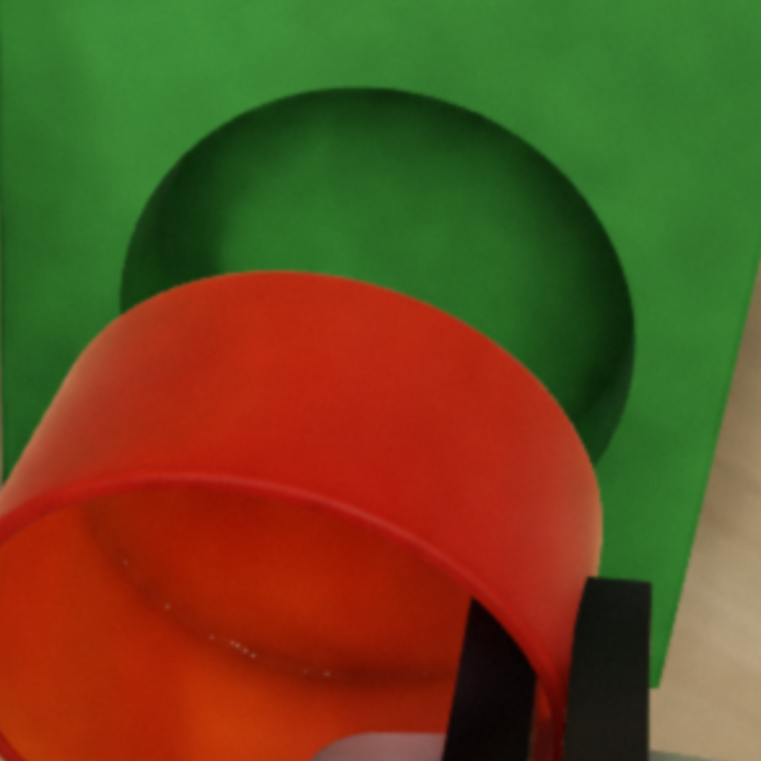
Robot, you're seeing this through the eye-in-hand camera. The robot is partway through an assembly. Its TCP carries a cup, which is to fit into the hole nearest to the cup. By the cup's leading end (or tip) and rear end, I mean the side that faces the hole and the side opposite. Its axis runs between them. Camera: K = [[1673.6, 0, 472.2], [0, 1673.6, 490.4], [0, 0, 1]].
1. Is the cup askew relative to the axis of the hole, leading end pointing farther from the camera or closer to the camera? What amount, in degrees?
closer, 13°
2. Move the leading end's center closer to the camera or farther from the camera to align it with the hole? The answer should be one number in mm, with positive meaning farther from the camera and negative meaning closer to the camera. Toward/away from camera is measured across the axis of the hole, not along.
-2.8
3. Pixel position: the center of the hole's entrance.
(374, 343)
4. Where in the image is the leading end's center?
(329, 486)
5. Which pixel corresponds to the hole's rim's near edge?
(460, 106)
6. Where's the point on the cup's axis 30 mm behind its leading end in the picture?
(262, 689)
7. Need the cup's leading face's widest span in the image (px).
543 px
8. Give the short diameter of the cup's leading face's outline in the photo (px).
384 px
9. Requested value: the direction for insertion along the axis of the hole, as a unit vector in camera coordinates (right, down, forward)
[0.11, -0.50, 0.86]
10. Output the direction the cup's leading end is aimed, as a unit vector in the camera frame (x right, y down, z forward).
[0.16, -0.67, 0.72]
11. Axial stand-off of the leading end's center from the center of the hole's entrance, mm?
31.4 mm
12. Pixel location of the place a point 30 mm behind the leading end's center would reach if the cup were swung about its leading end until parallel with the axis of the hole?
(273, 641)
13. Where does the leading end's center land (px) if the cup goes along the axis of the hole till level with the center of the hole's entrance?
(374, 363)
